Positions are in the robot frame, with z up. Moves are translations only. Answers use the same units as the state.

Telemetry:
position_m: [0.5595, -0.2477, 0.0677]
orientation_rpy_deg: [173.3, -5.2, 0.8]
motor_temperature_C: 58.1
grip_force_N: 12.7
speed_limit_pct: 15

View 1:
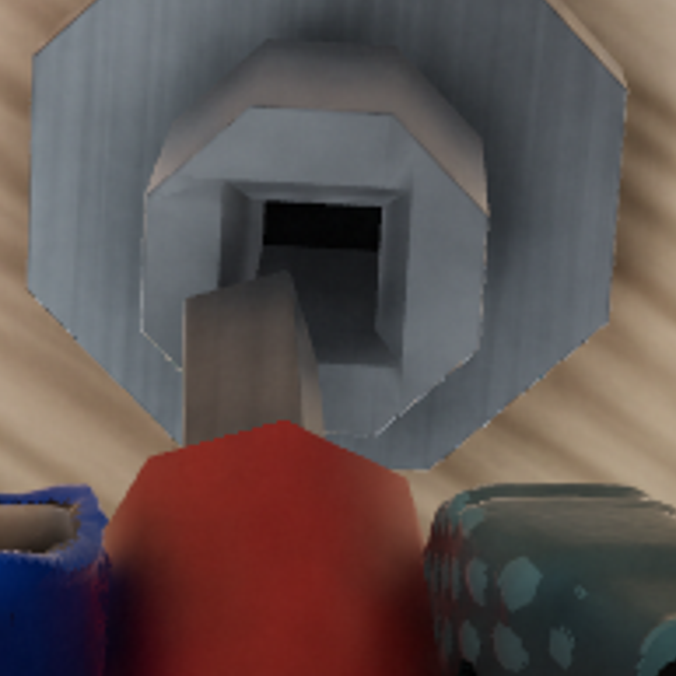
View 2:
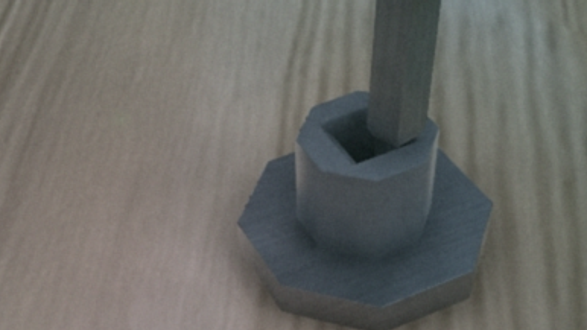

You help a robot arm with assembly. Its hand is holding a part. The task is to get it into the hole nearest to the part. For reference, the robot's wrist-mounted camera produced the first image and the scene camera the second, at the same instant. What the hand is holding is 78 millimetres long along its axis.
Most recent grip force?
12.7 N
